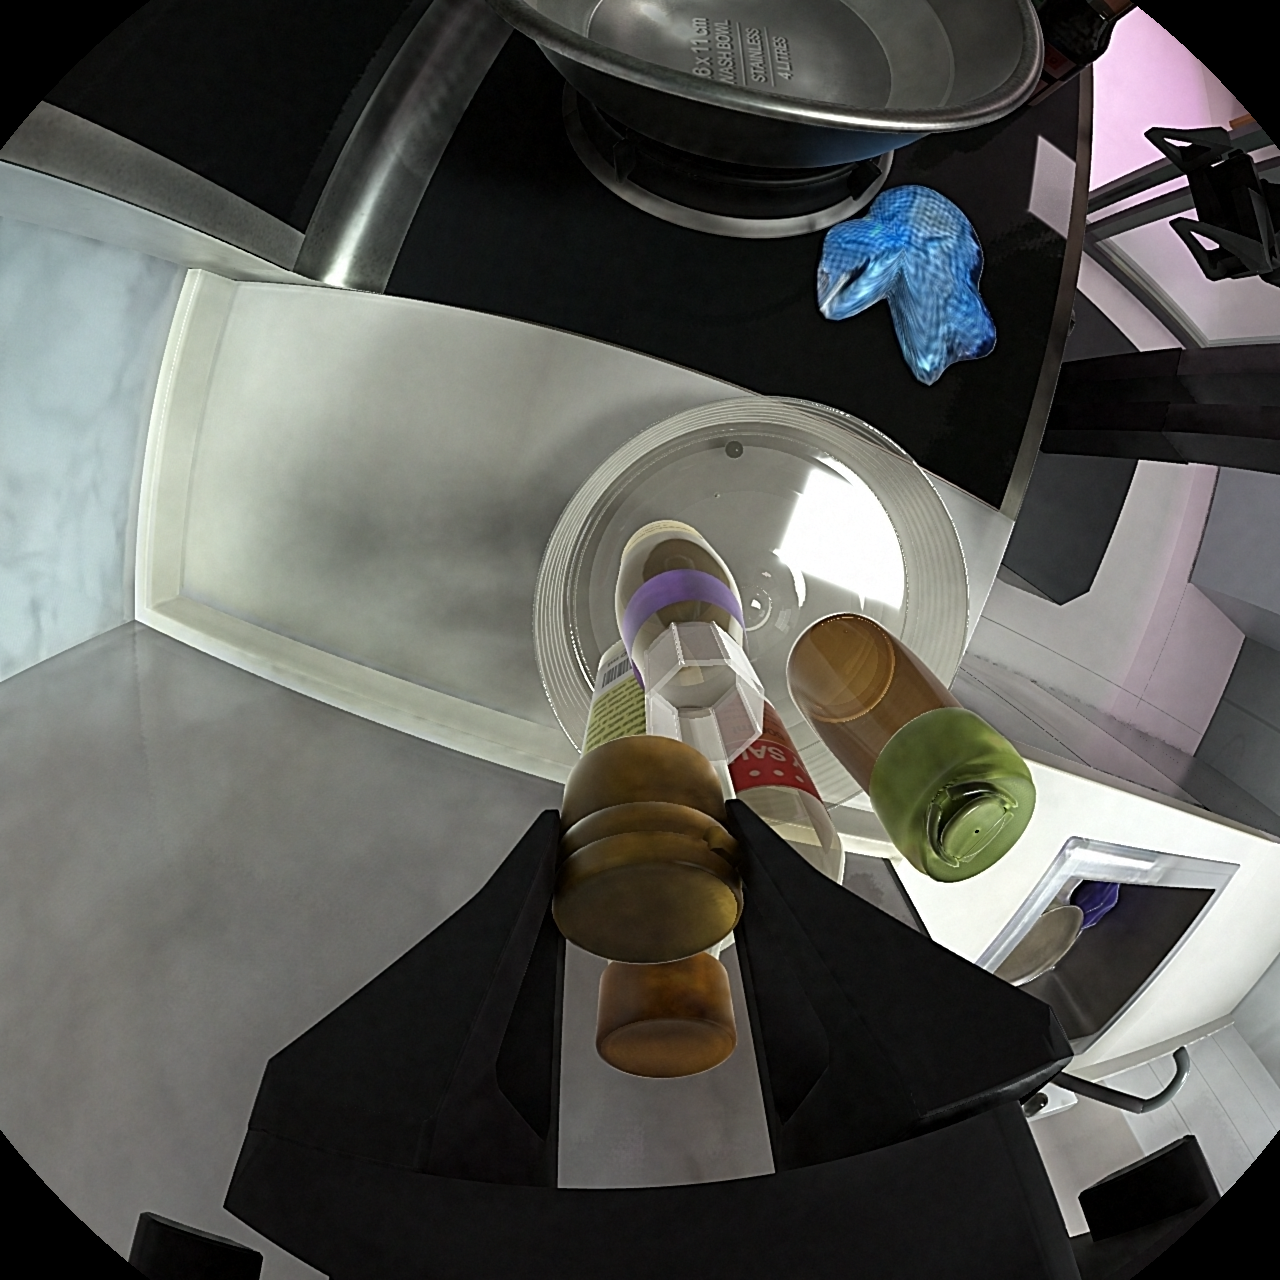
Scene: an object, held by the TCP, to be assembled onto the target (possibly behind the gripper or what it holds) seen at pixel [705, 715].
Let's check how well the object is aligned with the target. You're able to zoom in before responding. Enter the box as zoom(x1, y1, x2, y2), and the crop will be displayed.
zoom(470, 590, 860, 980)
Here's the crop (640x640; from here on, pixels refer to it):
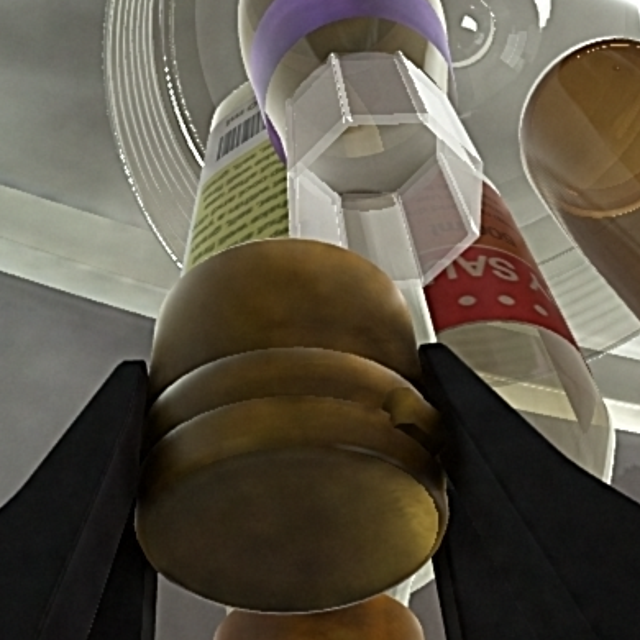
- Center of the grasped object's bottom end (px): (283, 337)
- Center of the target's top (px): (385, 206)
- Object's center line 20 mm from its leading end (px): (288, 450)
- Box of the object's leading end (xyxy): [155, 234, 411, 423]
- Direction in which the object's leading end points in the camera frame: [-0.03, -0.43, 0.90]
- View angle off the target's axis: 26 degrees
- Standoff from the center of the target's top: 10 mm
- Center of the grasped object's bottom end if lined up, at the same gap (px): (394, 241)
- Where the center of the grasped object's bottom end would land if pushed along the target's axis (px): (283, 297)
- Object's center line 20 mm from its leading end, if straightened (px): (283, 433)
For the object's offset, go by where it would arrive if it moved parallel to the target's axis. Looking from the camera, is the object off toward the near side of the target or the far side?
Far side
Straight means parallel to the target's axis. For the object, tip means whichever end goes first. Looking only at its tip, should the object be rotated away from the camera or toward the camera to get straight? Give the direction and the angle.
Away from the camera, 8°
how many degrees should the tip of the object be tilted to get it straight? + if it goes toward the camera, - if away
-8°
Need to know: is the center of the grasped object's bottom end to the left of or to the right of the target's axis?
Left
